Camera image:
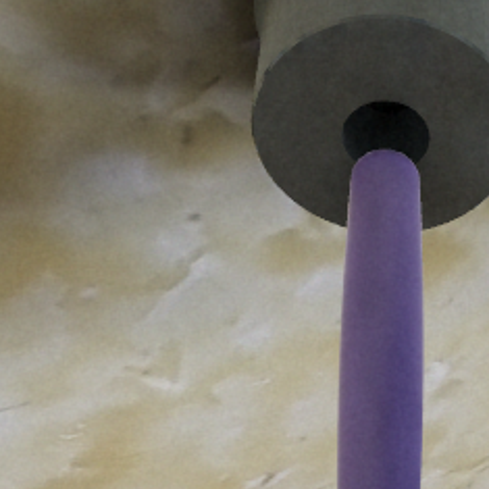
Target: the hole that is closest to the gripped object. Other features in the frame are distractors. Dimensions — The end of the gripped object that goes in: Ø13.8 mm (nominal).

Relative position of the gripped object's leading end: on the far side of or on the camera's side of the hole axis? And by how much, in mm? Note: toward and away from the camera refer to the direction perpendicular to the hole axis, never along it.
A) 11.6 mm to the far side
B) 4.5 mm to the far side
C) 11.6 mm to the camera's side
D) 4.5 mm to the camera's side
D
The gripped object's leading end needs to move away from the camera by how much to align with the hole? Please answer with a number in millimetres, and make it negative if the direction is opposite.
+4.5
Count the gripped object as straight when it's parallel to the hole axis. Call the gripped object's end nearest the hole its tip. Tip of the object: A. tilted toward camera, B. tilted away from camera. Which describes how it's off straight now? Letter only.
A
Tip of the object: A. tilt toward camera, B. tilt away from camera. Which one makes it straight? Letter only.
B
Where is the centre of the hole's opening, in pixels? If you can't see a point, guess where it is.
(385, 137)
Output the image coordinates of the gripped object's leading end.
(385, 159)
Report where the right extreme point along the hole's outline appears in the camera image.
(429, 140)
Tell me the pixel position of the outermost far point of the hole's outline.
(385, 172)
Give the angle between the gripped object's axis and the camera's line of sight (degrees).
49
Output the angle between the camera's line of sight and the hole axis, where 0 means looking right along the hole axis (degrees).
39
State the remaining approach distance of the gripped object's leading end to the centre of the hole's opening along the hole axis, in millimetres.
11.8 mm
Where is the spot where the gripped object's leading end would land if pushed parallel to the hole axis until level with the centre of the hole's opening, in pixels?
(386, 119)
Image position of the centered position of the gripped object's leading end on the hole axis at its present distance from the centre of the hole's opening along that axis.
(384, 178)
